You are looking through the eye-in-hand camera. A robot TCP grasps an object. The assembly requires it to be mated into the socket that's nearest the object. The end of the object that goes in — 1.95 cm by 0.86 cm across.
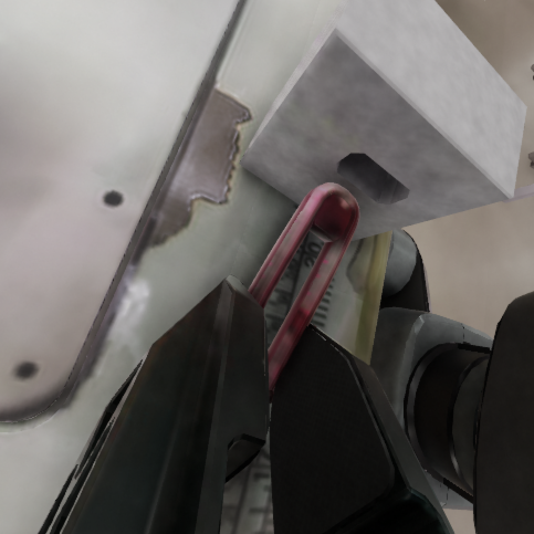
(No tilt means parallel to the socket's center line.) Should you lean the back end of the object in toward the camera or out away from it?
toward
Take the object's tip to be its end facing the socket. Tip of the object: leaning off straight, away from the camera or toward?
Toward
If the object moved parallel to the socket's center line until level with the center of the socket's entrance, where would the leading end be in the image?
(346, 181)
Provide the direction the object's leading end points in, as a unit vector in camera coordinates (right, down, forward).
[0.50, -0.84, 0.21]
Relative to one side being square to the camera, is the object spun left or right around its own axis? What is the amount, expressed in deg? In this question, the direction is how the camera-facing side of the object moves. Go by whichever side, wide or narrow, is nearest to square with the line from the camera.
24 degrees right
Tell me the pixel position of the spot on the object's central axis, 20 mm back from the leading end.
(313, 244)
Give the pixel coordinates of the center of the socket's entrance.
(371, 180)
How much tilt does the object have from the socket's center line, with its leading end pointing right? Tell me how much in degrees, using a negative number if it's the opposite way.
7
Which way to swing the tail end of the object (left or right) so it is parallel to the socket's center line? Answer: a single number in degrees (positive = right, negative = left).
7
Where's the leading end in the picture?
(343, 191)
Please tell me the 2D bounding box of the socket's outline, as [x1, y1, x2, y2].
[336, 153, 409, 204]
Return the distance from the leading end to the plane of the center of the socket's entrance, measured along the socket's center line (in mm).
4
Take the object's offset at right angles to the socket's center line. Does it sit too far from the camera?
Yes.
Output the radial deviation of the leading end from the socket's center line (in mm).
8
